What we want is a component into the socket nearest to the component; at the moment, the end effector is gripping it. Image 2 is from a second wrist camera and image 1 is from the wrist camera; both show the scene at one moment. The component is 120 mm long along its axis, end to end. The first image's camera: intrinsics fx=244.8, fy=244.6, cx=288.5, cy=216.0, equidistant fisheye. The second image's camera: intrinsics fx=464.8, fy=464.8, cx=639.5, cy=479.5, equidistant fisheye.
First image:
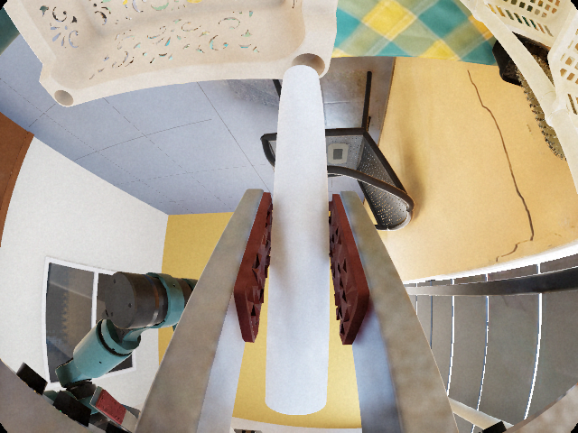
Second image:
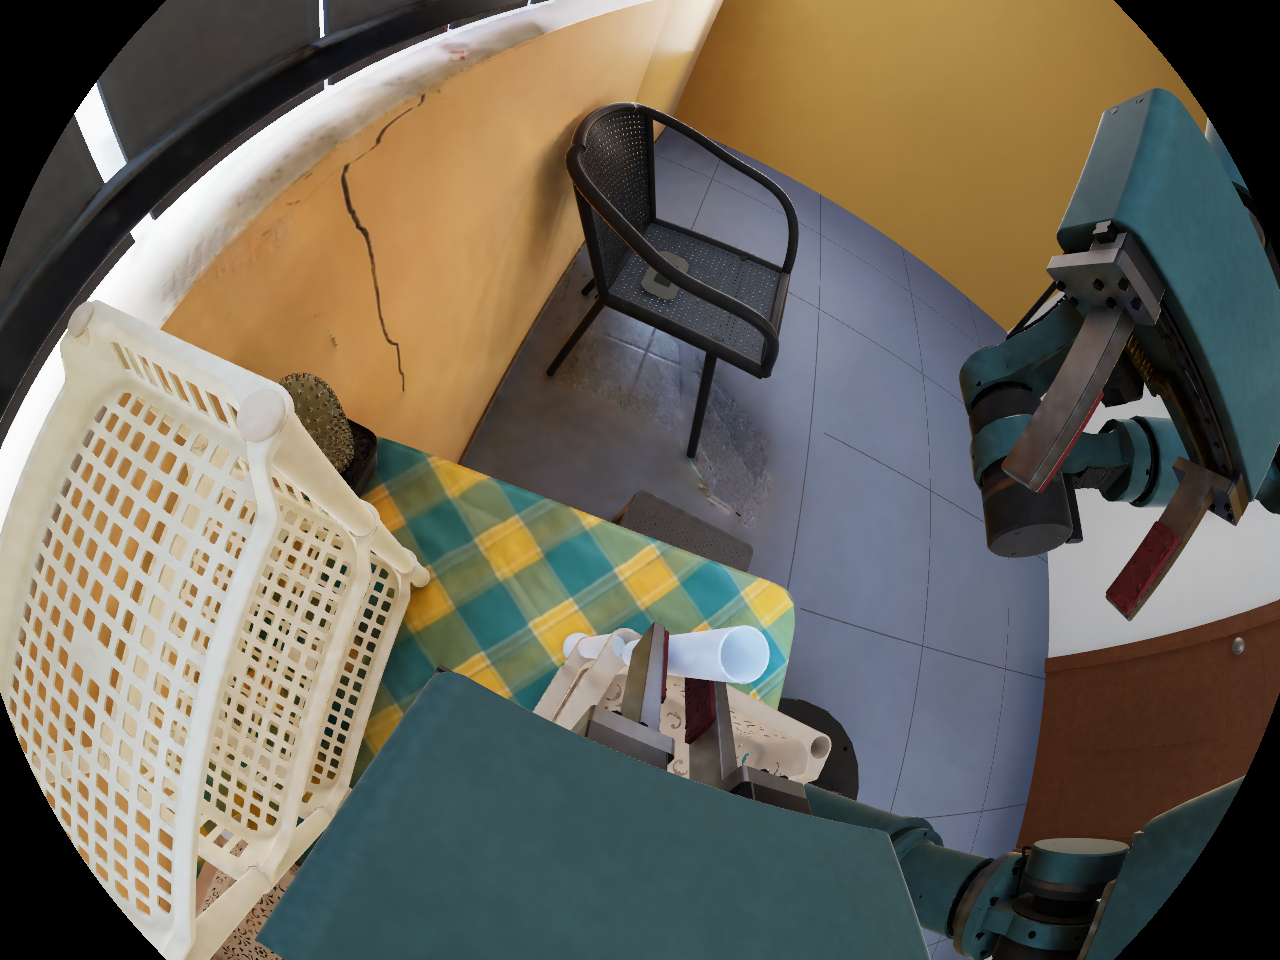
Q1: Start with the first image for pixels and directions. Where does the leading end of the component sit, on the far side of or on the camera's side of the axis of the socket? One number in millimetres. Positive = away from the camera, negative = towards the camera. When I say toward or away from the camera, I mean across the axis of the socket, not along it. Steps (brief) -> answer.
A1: The first image: leading end at (301, 77), socket at (308, 66)
The second image: leading end at (635, 654), socket at (626, 645)
Let g be the gap along the axis, d the offset away from the first image's camera, and s the offset to the right in the first image
s ≈ -3.3 mm
In the first image it looks 5.1 mm out along the axis: 0.61 g + 0.79 d + 0.02 s = 5.1
In the second image it looks 5.1 mm across the axis (down is positive): -0.9 d - 0.44 s = 5.1
Solving: g = 13.7 mm, d = -4.1 mm
Final answer: -4.1
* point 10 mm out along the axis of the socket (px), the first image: (308, 79)
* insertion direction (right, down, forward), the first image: [0.02, -0.95, 0.30]
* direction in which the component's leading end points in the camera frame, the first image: [0.03, -0.95, 0.30]
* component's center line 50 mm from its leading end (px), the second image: (666, 655)
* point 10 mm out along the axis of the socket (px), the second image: (631, 645)
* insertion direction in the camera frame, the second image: [-0.28, 0.35, 0.90]
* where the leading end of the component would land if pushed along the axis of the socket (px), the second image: (628, 654)
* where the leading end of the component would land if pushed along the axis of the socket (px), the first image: (300, 60)
